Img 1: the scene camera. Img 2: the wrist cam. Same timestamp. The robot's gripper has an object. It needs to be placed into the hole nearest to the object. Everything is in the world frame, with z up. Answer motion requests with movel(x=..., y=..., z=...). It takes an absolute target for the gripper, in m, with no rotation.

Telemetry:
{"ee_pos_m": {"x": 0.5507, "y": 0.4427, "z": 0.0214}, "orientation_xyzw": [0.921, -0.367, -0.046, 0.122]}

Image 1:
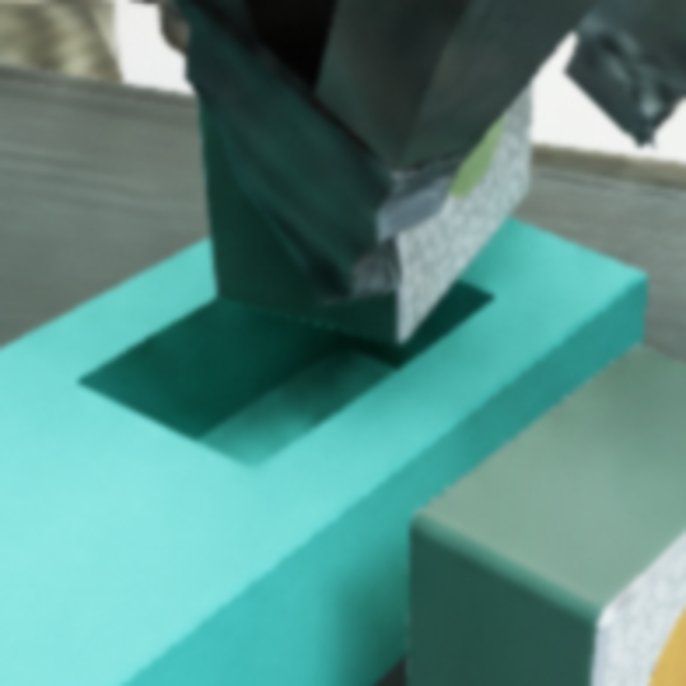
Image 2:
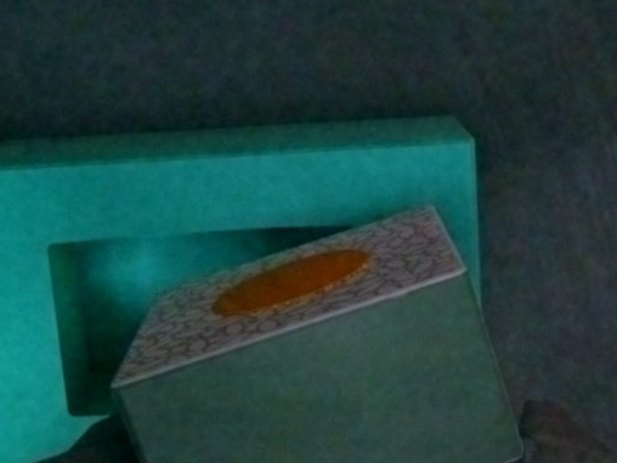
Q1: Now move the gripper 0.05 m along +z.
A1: movel(x=0.5507, y=0.4427, z=0.0714)

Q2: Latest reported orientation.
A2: [0.921, -0.367, -0.046, 0.122]

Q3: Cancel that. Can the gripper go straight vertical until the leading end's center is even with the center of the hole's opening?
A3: movel(x=0.5507, y=0.4427, z=0.0164)
